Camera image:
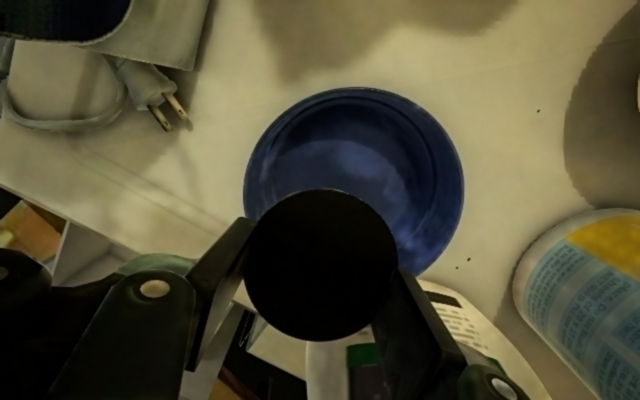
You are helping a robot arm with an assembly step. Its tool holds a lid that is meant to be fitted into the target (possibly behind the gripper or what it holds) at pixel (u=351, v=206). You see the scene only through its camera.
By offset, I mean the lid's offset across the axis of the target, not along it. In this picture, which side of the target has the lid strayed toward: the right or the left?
It has strayed toward the left.
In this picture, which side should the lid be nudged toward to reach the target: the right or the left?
It should be nudged toward the right.
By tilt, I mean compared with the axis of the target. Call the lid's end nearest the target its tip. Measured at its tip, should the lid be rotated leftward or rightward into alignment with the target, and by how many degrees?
Rightward, 6°
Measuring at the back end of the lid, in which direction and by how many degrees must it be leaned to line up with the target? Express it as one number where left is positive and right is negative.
+6°
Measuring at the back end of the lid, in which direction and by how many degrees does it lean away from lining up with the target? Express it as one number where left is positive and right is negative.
-6°
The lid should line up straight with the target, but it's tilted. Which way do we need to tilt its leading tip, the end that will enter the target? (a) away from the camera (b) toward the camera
b
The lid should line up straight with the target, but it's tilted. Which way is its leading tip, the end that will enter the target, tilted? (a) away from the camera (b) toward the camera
a
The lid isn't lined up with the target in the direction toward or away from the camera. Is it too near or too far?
Too far
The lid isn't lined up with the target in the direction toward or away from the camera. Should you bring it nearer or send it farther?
Nearer
